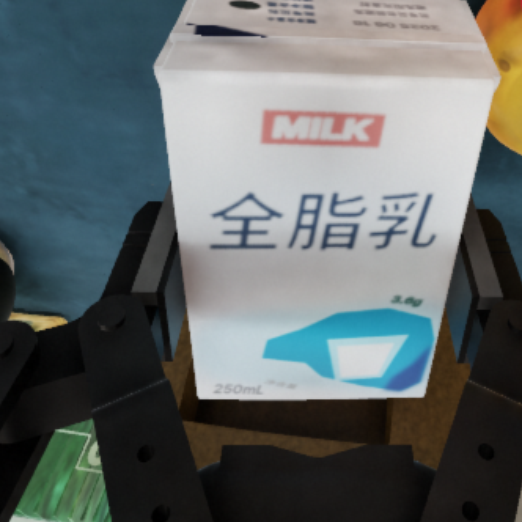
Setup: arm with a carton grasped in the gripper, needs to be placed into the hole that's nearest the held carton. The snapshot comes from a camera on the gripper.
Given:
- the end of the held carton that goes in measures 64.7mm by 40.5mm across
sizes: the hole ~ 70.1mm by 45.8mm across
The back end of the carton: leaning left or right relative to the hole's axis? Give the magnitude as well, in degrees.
Right, 1.3°
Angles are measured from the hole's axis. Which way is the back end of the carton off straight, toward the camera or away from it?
Away from the camera, by 10.7°.
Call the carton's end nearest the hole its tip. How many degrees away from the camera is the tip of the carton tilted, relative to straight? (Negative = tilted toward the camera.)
-10.7°
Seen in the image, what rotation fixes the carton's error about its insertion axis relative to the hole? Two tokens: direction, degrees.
clockwise 7.4
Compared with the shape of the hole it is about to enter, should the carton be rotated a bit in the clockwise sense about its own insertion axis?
Yes
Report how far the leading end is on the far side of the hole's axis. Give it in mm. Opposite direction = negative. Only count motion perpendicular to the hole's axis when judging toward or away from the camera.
-5.3
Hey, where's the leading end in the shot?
x=314, y=335
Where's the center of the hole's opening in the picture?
x=294, y=360
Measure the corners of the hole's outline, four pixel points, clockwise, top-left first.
x=213, y=285, x=398, y=309, x=391, y=449, x=173, y=419
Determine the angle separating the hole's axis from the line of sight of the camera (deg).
21.5°
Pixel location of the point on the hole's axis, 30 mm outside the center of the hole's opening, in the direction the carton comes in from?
x=293, y=321
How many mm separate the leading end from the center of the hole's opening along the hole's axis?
31.5 mm
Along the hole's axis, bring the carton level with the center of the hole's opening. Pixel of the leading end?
x=313, y=375
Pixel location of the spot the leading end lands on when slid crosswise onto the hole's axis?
x=293, y=319
